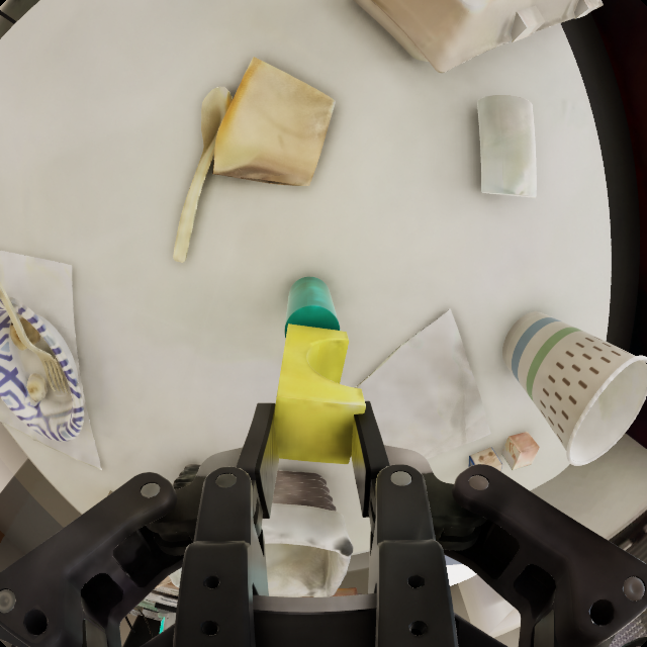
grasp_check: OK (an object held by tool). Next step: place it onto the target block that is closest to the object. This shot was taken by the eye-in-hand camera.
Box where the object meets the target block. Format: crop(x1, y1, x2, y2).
crop(200, 250, 420, 470)
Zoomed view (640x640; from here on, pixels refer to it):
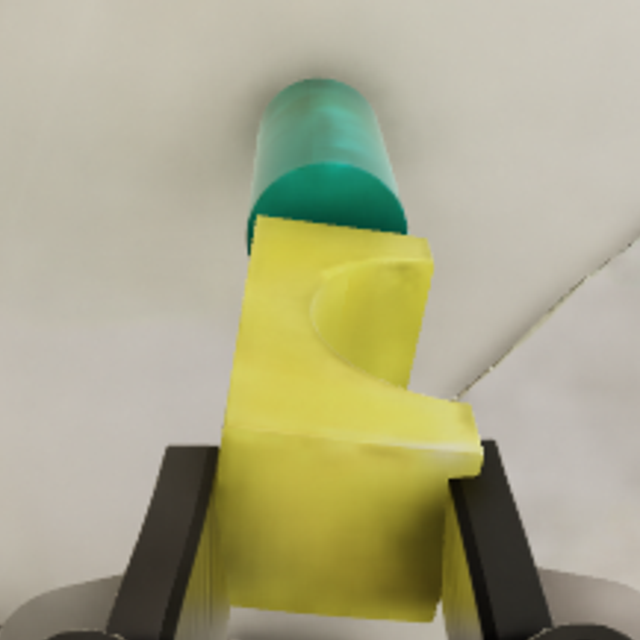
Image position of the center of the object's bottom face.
[330, 301]
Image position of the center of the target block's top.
[327, 240]
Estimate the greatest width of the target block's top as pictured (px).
164 px
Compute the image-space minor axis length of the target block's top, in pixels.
148 px
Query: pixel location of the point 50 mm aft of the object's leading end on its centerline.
[334, 482]
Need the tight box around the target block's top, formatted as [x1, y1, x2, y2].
[246, 163, 408, 311]
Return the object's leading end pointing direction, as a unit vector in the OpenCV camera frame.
[-0.04, -0.38, 0.92]
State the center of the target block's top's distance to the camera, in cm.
15.8 cm
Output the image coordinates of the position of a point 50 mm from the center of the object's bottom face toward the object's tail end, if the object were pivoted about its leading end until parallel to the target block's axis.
[342, 483]
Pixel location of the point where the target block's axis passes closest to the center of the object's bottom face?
[328, 247]
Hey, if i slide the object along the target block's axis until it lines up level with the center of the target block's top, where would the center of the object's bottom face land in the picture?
[330, 293]
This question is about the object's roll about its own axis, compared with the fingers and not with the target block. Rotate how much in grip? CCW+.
+10°
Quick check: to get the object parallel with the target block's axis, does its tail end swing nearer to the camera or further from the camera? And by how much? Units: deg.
0°
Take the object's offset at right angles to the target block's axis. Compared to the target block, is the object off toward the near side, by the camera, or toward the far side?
Toward the far side, 10 mm.
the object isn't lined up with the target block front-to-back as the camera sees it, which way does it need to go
forward, toward the camera
